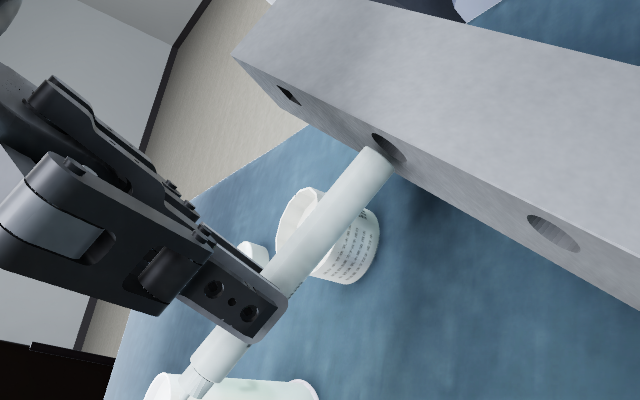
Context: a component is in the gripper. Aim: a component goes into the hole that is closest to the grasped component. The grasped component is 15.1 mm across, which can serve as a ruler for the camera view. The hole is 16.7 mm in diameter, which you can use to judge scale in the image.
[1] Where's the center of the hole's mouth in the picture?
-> (389, 147)

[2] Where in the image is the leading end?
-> (380, 158)

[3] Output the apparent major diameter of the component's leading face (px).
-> 39

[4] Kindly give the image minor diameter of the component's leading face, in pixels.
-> 7

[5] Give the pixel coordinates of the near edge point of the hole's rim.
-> (392, 143)

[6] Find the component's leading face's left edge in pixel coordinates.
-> (365, 145)

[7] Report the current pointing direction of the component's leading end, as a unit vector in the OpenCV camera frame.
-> [0.64, -0.77, 0.04]

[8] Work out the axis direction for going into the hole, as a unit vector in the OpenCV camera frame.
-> [0.64, -0.77, 0.06]

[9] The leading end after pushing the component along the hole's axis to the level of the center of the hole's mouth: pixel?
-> (385, 152)

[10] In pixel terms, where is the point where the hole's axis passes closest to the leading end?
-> (384, 153)

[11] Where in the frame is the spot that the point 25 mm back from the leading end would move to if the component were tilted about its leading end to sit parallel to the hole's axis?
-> (339, 207)

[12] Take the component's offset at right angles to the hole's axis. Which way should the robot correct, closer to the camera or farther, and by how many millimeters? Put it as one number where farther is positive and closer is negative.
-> -11 mm

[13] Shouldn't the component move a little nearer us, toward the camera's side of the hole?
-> Yes

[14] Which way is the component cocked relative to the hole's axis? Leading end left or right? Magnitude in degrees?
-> 0°

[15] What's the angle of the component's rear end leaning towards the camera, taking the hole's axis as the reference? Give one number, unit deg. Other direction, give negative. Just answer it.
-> -1
